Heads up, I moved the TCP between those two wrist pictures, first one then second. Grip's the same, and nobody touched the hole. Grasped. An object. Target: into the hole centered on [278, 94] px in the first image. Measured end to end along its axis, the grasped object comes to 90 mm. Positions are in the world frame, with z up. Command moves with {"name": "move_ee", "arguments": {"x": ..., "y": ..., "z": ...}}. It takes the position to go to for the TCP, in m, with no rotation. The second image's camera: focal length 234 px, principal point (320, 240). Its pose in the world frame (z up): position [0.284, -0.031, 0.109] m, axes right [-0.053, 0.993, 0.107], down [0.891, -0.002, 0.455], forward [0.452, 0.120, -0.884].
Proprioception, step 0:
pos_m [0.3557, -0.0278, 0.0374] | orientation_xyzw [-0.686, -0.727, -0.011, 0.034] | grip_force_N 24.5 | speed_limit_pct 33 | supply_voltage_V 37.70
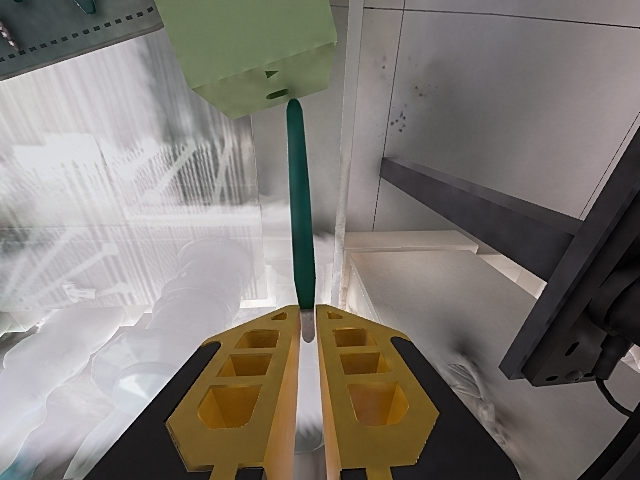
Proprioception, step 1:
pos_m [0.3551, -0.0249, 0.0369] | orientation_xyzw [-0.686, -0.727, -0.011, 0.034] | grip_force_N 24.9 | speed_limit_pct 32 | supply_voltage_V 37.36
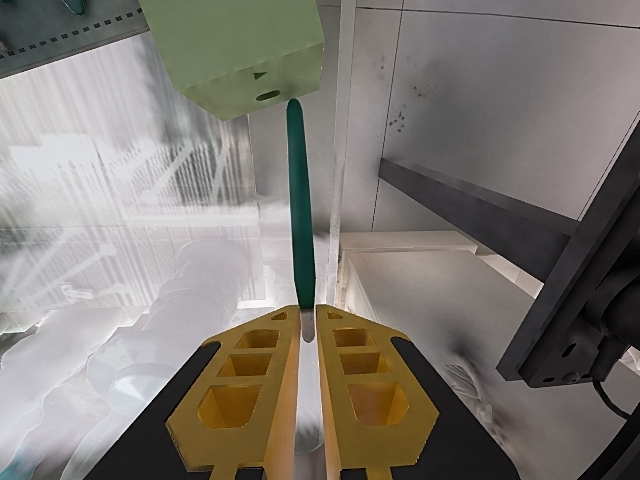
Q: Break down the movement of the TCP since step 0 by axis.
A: [-0.0006, 0.0029, -0.0005]
